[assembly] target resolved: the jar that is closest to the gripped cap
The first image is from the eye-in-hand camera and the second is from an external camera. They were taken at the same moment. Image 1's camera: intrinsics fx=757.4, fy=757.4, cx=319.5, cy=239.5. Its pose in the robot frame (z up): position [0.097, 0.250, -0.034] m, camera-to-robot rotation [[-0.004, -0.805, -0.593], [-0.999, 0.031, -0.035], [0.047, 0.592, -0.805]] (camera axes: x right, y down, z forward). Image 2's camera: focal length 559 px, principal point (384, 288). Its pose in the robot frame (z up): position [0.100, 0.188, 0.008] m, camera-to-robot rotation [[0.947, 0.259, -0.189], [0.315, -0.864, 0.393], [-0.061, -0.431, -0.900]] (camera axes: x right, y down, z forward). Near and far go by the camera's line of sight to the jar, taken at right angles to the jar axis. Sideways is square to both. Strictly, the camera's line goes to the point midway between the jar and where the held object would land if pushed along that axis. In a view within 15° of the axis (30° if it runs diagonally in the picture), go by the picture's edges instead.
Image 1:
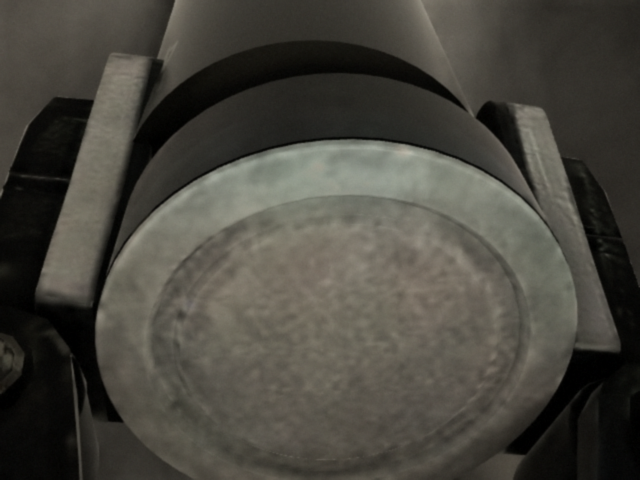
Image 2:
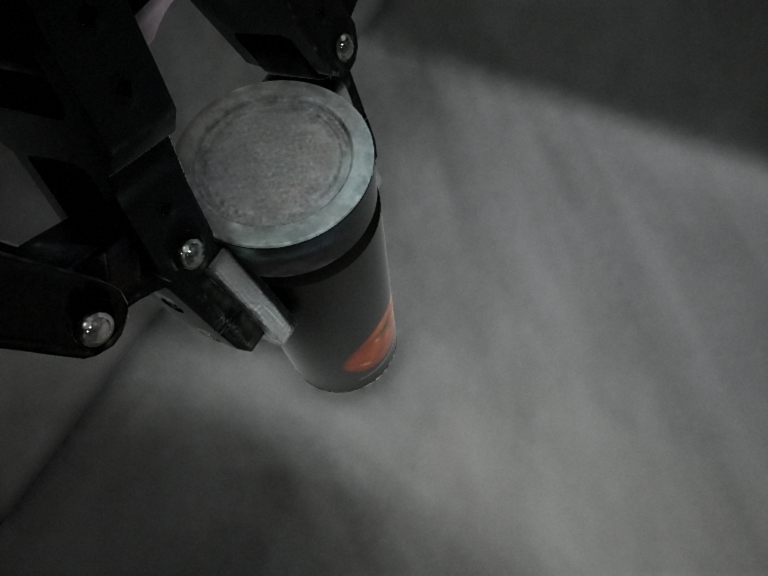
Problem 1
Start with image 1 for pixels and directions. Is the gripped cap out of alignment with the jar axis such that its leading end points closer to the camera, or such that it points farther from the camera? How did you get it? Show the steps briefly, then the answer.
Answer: If it were straight, the gripped cap would be seen about 39° from end-on
It's seen about 37° from end-on
Its tail end leans 39 - 37 = 2° closer to the camera, so its leading end points farther from the camera
Final answer: farther
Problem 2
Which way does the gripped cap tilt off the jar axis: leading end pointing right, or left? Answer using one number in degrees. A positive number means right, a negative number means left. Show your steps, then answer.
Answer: Leading end at (329, 268)
10 mm back along its center line: (337, 337)
If it were straight, that would be at (336, 340)
The difference has a component of 0.9 px right
At about 11.46 px/mm, that's 0.9 / 11.46 = 0.1 mm
Its tail end leans asin(0.1 / 10) = 1° that way, so its leading end points left
Final answer: -1
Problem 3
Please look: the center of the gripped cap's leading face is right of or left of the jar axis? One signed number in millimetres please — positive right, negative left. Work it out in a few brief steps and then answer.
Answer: Leading end at (329, 268), jar at (309, 220)
Gap along the axis ≈ 8.7 mm
Pushed straight on, it lands at (325, 218)
Its miss has a component of 16.0 px right
Scale that way ≈ 9.33 px/mm
Offset = 16.0 / 9.33 = 1.7 mm
Final answer: 1.7
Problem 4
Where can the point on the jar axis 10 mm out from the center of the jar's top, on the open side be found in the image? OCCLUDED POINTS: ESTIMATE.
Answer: (313, 279)
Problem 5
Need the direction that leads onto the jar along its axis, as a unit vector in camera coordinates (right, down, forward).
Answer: [-0.05, -0.59, 0.80]
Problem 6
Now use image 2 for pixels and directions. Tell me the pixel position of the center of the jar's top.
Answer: (294, 209)
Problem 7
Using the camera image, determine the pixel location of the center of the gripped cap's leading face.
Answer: (284, 193)
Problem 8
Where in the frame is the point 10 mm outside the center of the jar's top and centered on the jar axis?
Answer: (285, 183)
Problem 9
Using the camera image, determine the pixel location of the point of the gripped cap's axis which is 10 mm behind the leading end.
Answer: (274, 165)
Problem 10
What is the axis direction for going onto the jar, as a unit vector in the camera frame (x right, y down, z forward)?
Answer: [0.06, 0.43, 0.90]
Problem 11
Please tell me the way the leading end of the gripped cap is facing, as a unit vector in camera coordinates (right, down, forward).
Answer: [0.03, 0.42, 0.91]
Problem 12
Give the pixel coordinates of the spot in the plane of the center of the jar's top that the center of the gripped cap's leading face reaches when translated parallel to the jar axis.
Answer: (292, 215)
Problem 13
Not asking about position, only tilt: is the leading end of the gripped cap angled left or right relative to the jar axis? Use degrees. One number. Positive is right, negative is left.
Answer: -1
